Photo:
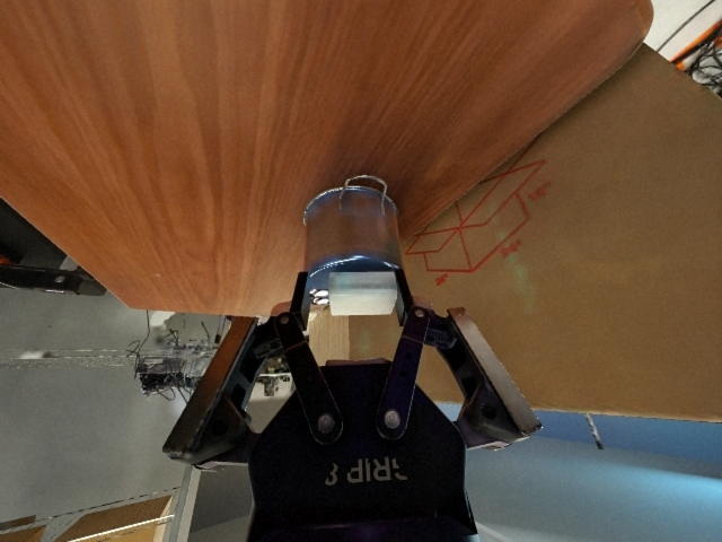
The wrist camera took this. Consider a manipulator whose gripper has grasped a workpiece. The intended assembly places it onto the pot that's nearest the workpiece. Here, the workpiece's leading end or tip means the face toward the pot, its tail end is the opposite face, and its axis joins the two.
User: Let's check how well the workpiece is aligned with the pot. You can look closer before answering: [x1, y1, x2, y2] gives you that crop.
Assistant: [270, 110, 500, 340]
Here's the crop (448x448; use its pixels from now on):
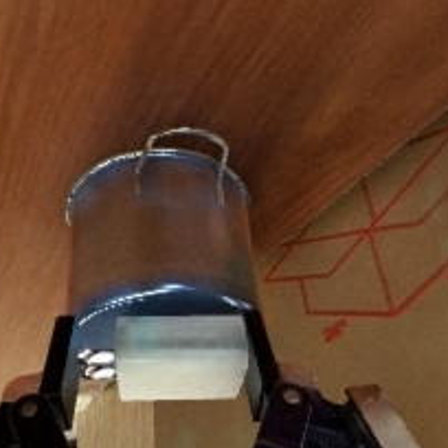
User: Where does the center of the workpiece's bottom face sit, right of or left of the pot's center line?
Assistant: right
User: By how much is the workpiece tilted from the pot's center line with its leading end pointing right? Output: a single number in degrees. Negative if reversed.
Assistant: 1
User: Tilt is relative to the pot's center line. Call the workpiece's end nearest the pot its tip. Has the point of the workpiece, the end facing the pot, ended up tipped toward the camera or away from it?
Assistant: Away from it
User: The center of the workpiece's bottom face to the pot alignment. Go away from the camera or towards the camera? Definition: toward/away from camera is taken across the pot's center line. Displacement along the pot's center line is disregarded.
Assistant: away
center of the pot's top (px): (166, 340)
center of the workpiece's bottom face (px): (178, 334)
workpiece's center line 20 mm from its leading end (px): (180, 378)
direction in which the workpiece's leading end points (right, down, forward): [-0.04, -0.83, 0.55]
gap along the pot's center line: 5.5 mm
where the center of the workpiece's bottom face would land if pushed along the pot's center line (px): (177, 322)
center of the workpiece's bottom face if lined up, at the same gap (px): (167, 351)
